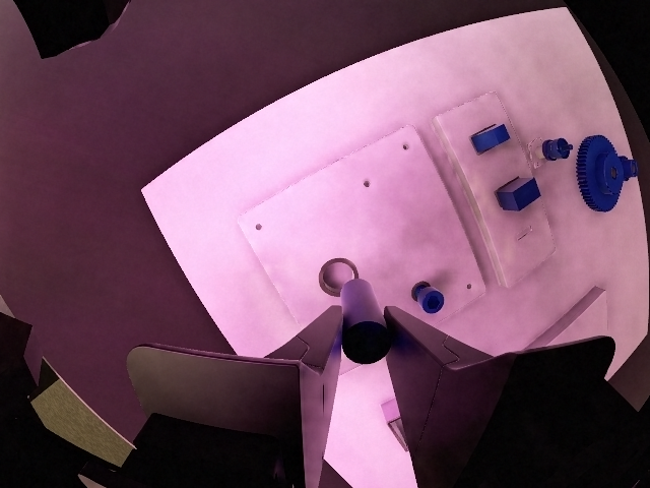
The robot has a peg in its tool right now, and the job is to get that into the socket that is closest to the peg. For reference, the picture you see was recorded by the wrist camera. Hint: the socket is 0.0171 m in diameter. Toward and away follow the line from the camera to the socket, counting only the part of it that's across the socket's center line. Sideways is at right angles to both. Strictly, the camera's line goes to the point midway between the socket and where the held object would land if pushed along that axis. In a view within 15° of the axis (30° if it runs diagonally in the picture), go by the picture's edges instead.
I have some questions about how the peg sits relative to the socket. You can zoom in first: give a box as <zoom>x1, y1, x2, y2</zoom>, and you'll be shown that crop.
<zoom>300, 260, 410, 370</zoom>
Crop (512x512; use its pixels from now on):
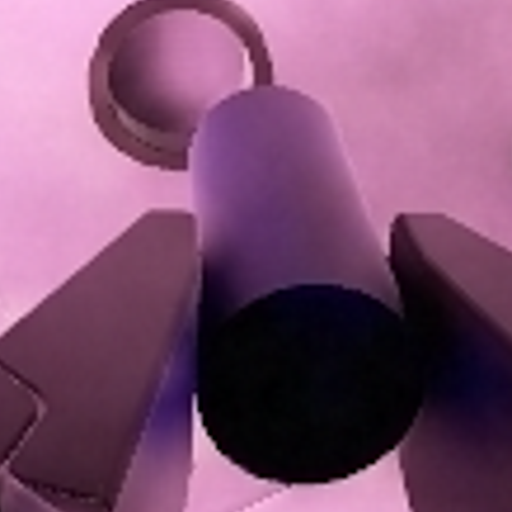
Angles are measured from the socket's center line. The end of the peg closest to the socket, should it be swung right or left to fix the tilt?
It should be swung left.
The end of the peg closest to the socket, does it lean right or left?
It leans right.
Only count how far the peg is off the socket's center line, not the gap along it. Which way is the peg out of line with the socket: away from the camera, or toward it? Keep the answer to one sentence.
It is out of line away from the camera.
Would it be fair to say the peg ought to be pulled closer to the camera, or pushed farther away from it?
pulled
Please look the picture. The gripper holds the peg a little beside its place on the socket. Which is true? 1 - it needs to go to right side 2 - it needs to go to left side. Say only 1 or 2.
2
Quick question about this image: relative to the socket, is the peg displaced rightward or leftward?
It's displaced rightward.
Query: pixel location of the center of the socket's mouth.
(180, 82)
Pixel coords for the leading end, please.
(266, 159)
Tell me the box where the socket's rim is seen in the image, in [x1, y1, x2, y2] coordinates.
[108, 11, 252, 151]
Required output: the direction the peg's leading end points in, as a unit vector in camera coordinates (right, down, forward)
[0.04, -0.16, 0.99]
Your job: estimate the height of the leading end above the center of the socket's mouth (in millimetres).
21.2
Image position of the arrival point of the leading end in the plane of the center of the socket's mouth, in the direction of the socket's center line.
(240, 102)
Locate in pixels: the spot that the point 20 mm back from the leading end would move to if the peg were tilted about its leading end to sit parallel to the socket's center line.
(298, 229)
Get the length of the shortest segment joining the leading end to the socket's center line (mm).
7.6
